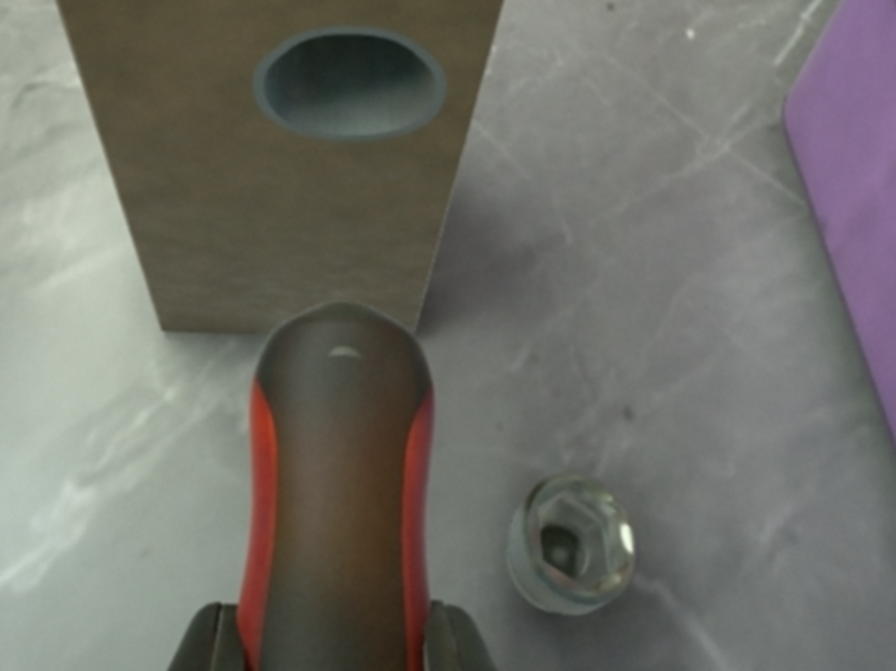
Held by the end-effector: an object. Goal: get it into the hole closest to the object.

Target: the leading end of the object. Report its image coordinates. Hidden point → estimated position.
(345, 309)
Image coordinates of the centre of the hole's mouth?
(350, 89)
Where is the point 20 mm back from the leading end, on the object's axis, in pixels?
(338, 509)
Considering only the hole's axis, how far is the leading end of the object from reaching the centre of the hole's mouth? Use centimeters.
2.89 cm
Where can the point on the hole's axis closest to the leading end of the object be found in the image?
(347, 300)
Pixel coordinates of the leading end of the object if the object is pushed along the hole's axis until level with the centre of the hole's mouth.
(348, 100)
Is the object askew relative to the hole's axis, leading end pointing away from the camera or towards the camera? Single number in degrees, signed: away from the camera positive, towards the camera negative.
-12
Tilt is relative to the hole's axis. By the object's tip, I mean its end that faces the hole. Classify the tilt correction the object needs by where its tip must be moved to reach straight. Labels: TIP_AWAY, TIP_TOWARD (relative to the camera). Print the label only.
TIP_AWAY
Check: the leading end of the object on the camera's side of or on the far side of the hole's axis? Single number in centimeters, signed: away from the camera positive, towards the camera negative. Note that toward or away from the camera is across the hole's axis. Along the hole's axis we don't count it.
+0.25
